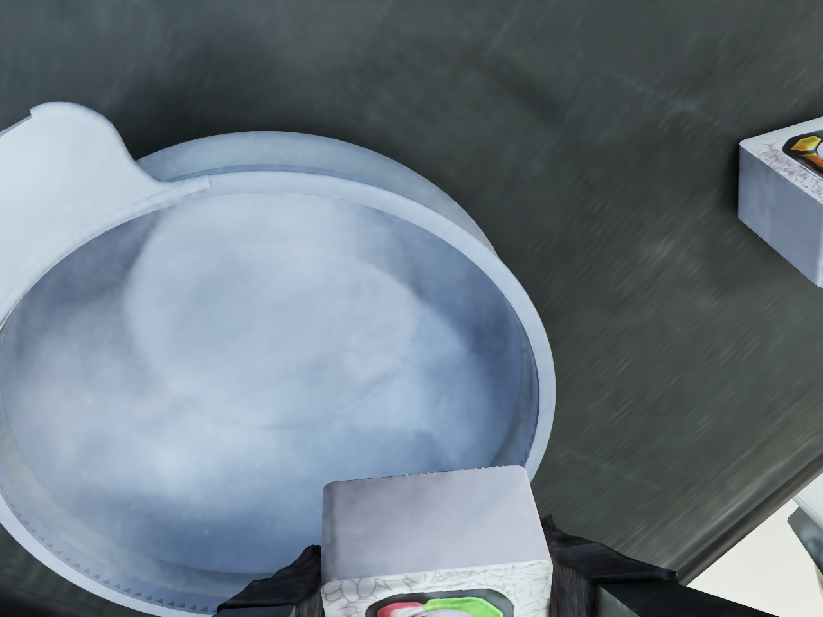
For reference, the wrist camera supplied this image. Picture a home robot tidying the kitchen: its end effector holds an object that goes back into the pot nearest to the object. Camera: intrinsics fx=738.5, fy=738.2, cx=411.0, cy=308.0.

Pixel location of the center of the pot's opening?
[278, 444]

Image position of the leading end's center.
[427, 535]

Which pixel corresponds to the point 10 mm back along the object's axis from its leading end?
[432, 577]

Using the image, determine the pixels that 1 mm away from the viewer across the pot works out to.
3.6

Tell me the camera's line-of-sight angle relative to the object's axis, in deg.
51

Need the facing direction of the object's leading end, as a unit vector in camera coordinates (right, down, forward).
[-0.08, -0.56, 0.83]

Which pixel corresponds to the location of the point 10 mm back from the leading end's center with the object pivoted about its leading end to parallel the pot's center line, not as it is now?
[436, 576]

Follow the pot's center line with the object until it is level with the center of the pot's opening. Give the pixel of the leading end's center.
[414, 472]

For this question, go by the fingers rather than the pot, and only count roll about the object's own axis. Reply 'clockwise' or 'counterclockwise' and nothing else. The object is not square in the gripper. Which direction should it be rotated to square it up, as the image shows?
clockwise

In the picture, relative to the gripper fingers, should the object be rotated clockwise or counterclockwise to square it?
It should be rotated clockwise.

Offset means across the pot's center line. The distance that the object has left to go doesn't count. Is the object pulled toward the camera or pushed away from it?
pushed

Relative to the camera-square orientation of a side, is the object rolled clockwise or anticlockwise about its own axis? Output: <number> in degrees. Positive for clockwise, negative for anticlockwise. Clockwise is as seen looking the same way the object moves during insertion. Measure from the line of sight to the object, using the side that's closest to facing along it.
3

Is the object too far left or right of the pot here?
right
